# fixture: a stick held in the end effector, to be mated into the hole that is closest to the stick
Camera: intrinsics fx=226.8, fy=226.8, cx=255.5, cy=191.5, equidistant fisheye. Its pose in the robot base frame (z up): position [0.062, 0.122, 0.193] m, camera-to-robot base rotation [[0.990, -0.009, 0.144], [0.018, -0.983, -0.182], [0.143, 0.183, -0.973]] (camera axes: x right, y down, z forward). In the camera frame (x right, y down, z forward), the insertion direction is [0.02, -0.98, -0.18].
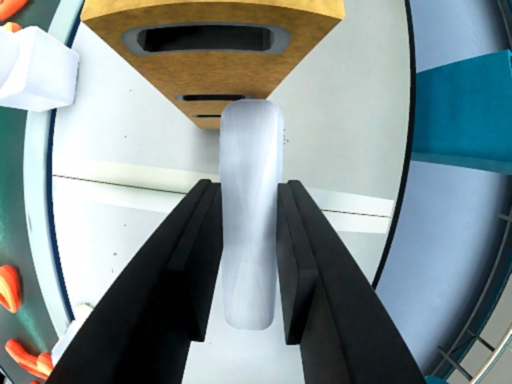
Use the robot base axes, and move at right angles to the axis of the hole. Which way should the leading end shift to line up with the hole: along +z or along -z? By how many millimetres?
-z, 4.0 mm
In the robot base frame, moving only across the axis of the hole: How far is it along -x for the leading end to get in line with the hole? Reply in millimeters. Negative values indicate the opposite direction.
12.6
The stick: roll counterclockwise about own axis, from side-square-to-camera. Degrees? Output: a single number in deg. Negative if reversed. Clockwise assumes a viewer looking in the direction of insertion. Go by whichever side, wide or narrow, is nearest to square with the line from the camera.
7
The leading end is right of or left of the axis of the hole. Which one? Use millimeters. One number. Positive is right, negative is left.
12.8
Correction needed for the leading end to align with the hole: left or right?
Left
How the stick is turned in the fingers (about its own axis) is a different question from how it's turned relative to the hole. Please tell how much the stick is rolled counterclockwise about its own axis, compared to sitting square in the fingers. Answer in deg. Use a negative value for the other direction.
5
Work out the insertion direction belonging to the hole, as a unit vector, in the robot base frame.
[0.00, 1.00, 0.00]
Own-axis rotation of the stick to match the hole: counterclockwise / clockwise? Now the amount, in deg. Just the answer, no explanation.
Clockwise, 14 degrees
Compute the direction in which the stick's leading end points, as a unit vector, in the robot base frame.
[0.00, 1.00, -0.02]
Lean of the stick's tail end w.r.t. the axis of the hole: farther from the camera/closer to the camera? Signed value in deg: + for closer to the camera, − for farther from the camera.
1
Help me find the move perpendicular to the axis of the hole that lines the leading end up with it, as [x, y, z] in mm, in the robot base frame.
[-12.6, 0.0, -4.0]
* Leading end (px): (252, 99)
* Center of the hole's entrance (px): (213, 97)
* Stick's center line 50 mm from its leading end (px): (249, 247)
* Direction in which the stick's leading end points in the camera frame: [0.02, -0.99, -0.16]
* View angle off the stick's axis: 76 degrees
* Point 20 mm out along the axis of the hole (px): (212, 155)
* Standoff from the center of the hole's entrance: 1.3 mm
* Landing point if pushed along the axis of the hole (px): (252, 95)
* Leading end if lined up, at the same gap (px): (213, 101)
